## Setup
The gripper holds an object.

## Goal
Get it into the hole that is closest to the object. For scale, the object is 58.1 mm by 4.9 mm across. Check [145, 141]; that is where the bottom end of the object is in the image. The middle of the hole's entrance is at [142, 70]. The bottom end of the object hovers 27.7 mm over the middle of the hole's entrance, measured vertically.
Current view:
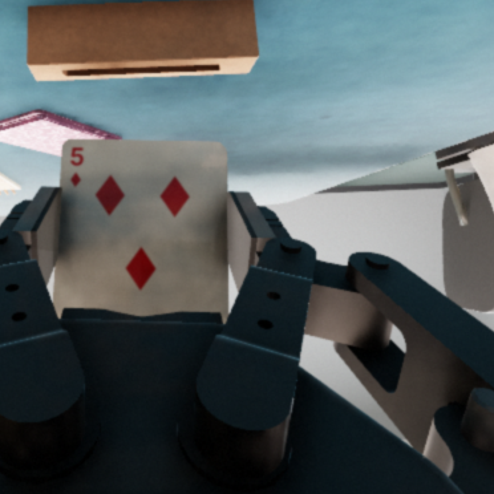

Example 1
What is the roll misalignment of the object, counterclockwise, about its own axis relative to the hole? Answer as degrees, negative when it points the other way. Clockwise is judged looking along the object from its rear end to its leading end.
1
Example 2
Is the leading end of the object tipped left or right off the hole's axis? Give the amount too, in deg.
4° right
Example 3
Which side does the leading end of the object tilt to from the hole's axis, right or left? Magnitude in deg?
4° right
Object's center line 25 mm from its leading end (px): [143, 211]
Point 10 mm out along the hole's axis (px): [143, 95]
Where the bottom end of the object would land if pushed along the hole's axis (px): [141, 68]
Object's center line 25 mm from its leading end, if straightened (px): [148, 211]
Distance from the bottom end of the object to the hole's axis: 2.1 mm
